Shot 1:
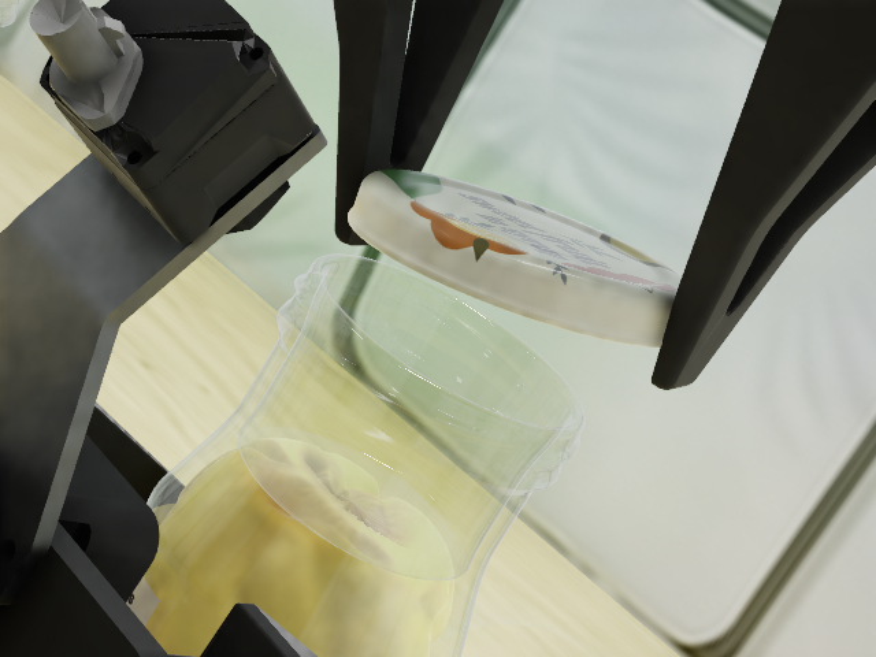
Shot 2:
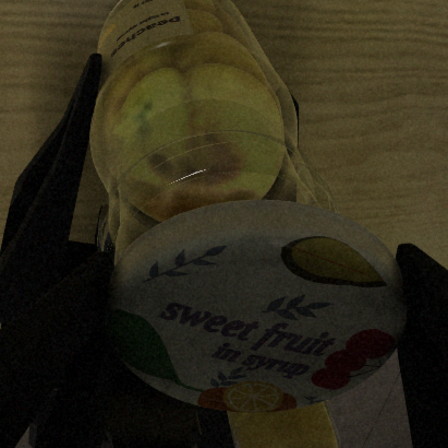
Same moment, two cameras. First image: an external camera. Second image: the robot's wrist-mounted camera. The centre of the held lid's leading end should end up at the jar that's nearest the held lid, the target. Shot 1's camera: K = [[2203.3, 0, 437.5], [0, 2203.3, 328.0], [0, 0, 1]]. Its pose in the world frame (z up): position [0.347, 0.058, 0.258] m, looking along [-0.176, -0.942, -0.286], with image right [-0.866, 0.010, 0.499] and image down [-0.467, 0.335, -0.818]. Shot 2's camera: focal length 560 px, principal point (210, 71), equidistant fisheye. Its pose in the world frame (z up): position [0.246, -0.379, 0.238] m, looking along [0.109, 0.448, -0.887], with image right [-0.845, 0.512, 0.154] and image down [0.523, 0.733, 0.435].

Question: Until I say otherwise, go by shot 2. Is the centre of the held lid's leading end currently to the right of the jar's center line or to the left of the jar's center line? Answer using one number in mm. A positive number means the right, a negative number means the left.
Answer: 3.6
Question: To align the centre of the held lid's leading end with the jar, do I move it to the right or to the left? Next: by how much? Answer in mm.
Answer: left, 3.6 mm
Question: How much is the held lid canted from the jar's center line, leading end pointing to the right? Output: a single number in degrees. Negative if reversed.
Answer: 12
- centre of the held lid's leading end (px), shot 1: (514, 278)
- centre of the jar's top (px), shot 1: (452, 339)
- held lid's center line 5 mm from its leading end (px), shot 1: (524, 250)
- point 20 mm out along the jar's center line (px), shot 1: (512, 241)
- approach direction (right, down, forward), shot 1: [-0.50, 0.82, 0.29]
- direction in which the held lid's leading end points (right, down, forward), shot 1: [-0.33, 0.92, 0.21]
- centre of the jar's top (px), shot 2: (225, 263)
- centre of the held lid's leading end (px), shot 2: (256, 310)
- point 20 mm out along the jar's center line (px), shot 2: (243, 333)
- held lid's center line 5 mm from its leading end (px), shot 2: (256, 329)
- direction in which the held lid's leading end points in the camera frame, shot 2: [0.05, -0.44, 0.90]
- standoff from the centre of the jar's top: 15.0 mm
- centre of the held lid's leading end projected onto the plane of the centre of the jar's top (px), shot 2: (241, 259)
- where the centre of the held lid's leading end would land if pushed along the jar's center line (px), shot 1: (469, 351)
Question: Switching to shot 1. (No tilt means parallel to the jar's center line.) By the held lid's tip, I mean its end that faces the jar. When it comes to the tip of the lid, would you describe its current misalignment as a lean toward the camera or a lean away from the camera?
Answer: Toward
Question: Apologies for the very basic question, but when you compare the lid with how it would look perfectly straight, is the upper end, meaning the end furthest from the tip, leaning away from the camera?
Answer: Yes
